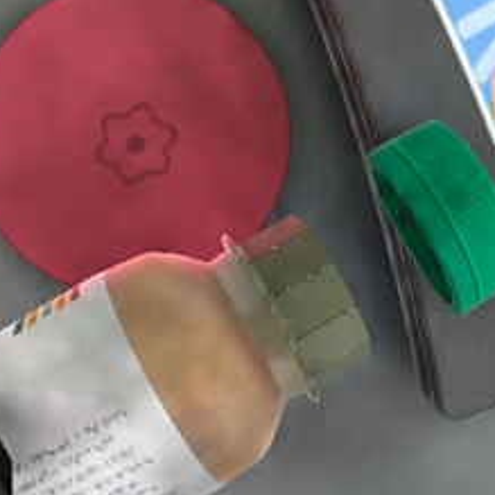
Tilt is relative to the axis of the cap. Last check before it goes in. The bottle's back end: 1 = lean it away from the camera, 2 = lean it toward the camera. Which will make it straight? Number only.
1
